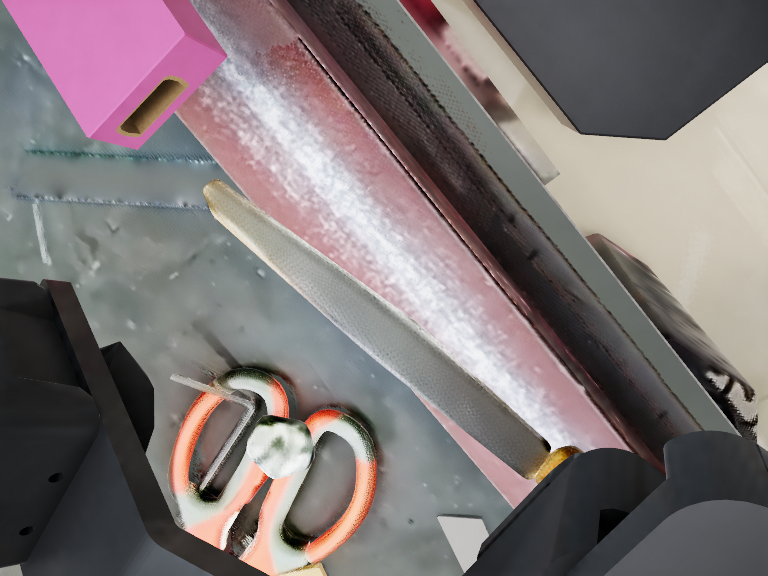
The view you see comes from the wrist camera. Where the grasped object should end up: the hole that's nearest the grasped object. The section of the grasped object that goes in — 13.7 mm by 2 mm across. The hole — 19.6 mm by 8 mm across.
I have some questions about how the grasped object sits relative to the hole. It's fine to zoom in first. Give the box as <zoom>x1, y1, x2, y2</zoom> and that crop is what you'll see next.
<zoom>0, 0, 430, 430</zoom>
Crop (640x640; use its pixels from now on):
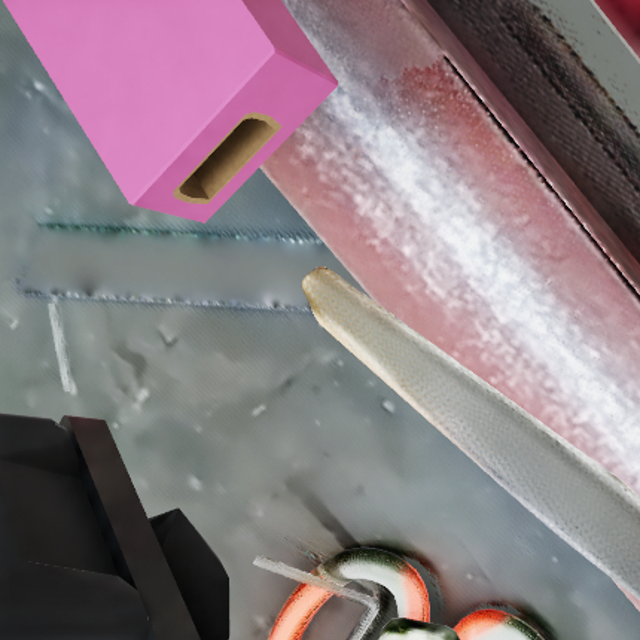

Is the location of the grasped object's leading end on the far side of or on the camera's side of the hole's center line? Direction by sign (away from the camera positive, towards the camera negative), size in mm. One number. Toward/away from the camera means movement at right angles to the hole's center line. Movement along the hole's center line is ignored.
2.0

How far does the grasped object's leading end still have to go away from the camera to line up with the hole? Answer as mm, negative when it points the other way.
-2.0

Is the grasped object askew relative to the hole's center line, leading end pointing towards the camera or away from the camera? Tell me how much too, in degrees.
1° away

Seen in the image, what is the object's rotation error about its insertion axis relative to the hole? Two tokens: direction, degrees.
anticlockwise 22

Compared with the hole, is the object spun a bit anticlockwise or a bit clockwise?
anticlockwise

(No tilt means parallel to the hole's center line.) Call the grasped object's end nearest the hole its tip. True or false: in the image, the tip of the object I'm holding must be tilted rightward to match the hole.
True

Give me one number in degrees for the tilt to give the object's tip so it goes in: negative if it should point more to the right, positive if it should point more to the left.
-16°

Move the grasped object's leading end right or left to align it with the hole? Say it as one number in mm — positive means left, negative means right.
0.2

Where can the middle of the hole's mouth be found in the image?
(226, 159)

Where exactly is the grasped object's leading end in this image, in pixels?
(304, 276)

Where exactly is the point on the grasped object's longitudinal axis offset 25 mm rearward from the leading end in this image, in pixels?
(412, 365)

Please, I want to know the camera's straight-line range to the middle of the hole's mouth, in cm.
18.4 cm

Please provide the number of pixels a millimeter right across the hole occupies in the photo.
5.8

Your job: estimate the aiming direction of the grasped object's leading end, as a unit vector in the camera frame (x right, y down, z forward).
[-0.77, -0.62, 0.17]

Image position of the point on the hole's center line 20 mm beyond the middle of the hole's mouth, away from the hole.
(285, 248)

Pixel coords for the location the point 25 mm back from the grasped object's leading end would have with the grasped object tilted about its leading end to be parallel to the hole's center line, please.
(381, 393)
